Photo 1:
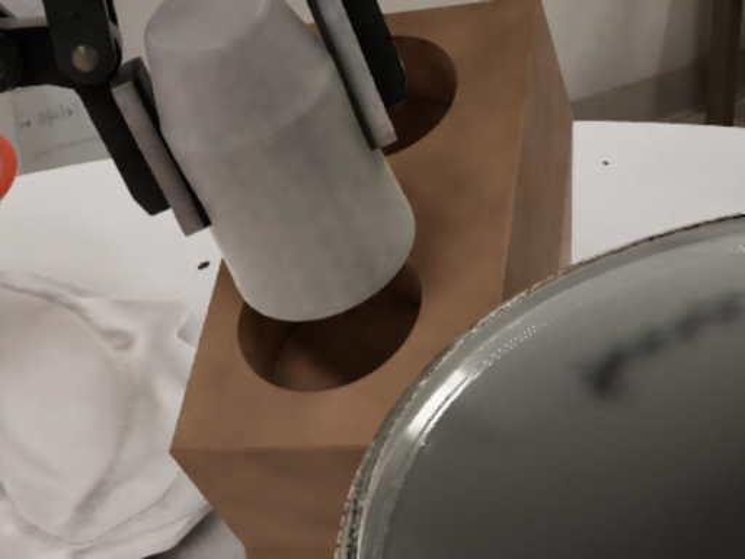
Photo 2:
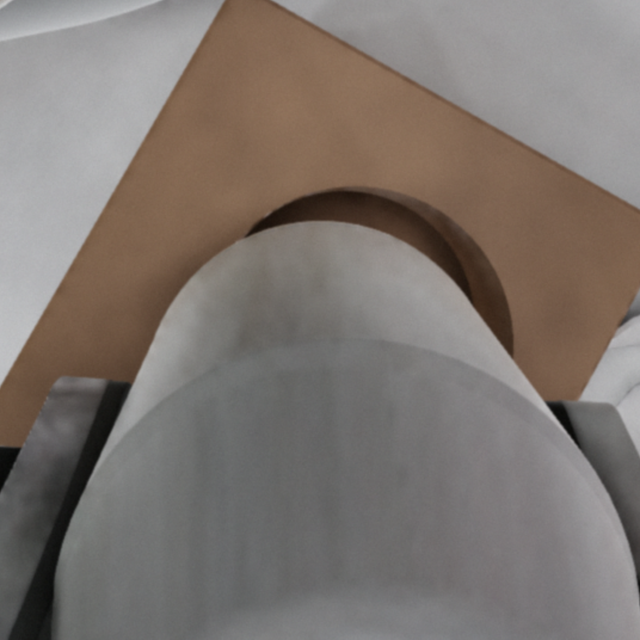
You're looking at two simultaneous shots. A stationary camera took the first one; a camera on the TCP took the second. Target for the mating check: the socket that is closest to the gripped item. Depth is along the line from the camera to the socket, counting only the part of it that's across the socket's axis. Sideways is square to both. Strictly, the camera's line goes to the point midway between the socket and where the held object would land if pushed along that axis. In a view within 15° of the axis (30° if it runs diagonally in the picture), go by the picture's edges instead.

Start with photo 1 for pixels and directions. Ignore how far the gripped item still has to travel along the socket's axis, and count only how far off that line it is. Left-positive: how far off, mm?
-6.1 mm
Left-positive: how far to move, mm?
6.1 mm
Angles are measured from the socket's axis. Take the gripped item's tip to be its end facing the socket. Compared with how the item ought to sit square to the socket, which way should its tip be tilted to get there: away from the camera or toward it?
Away from the camera
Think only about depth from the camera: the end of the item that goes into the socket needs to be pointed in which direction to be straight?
Away from the camera
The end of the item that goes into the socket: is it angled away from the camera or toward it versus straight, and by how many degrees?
Toward the camera, 5°
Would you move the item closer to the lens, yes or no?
Yes
